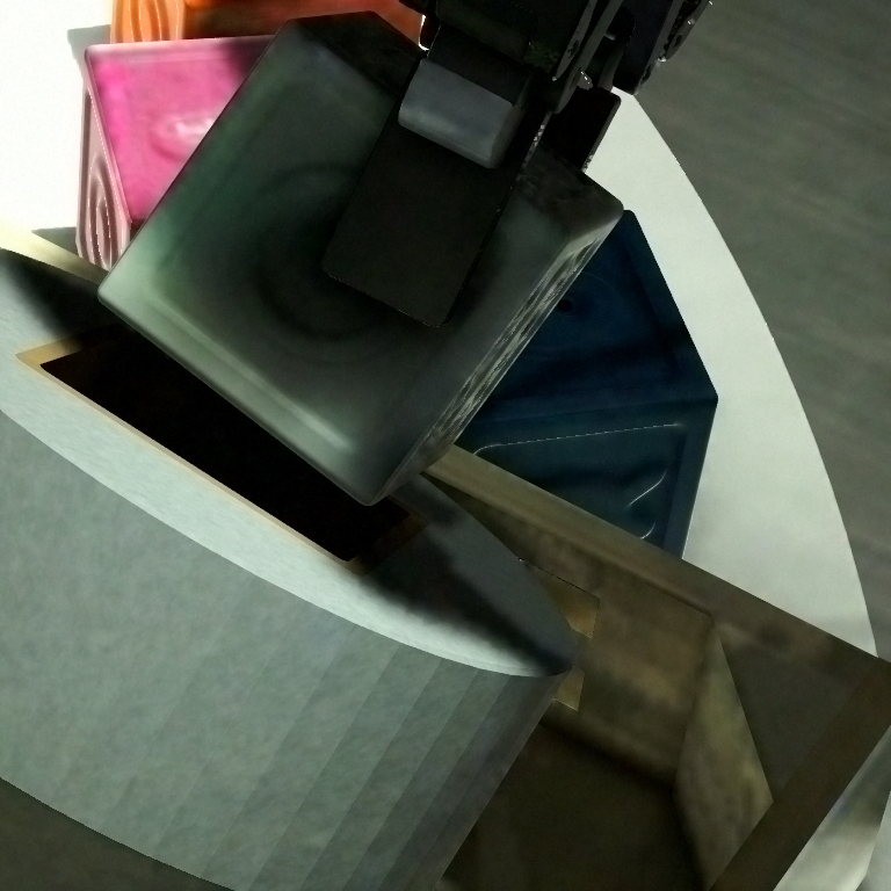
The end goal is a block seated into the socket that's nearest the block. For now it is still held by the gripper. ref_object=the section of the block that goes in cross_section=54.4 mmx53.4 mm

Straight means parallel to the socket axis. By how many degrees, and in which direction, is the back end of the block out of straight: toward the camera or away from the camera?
3°, toward the camera
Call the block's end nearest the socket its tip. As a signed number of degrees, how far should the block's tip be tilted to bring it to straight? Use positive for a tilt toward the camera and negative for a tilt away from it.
+3°
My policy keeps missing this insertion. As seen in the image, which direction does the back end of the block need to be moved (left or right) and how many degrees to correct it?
Left, 5 degrees
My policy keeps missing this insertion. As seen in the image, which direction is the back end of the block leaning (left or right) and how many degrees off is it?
Right, 5 degrees
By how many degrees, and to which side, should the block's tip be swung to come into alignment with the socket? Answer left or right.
5 degrees, right
